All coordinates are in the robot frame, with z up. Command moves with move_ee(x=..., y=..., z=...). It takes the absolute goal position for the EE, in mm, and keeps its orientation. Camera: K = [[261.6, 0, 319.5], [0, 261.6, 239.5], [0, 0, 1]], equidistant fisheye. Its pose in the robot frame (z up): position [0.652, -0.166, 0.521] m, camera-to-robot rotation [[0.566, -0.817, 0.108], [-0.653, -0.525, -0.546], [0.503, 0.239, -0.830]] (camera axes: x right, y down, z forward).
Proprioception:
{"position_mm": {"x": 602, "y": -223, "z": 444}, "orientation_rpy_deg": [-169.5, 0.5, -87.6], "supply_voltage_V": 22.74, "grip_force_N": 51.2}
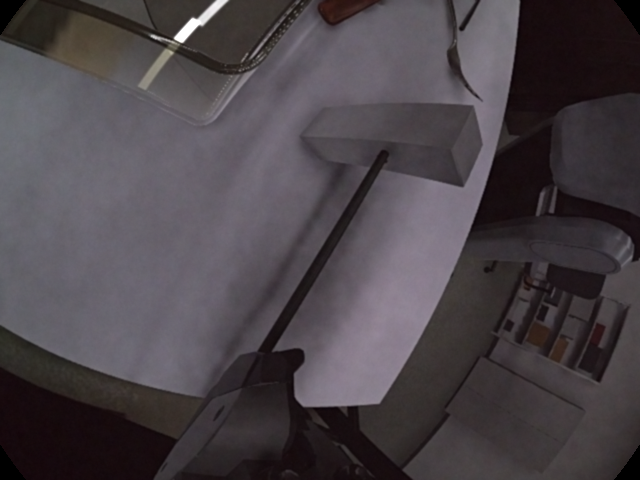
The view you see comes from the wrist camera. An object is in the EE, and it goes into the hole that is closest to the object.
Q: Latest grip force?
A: 51.2 N
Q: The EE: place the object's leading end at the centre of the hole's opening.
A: move_ee(x=602, y=-228, z=438)
